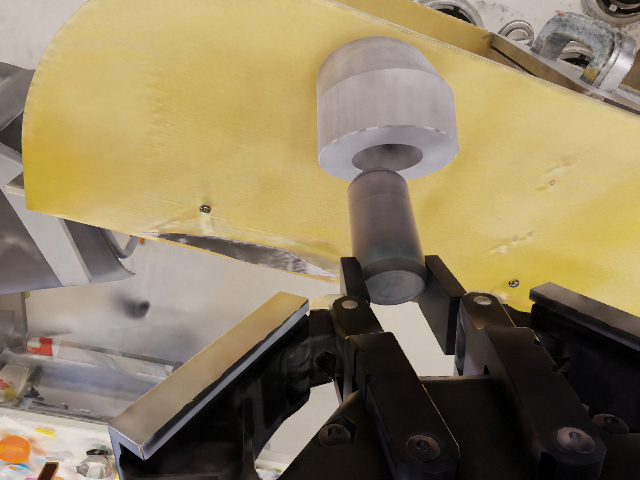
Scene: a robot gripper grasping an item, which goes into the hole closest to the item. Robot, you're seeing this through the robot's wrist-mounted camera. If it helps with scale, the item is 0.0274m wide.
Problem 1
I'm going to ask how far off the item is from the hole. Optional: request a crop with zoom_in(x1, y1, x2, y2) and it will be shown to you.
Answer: zoom_in(220, 100, 500, 380)
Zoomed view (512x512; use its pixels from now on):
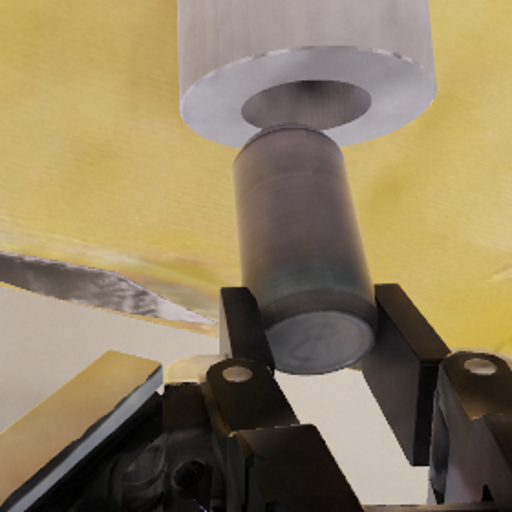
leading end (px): (285,160)
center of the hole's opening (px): (305,108)
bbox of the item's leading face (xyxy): [235, 121, 336, 195]
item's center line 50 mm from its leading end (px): (312,328)
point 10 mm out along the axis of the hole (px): (307,146)
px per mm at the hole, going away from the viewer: 1.6
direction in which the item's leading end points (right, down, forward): [-0.03, -0.76, 0.65]
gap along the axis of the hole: 13.0 mm
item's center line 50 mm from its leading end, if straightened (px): (296,365)
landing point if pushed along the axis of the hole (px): (283,111)
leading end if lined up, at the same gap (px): (308,158)
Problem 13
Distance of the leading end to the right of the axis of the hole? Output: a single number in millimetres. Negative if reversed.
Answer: -5.5
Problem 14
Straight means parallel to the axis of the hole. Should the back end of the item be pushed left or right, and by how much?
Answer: Left, 4.6°
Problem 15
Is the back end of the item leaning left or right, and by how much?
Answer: Right, 4.6°
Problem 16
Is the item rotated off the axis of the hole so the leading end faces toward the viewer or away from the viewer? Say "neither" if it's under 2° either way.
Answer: away
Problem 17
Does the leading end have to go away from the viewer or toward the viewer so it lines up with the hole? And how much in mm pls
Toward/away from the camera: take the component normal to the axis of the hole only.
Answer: toward, 0.4 mm
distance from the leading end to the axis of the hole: 5.5 mm
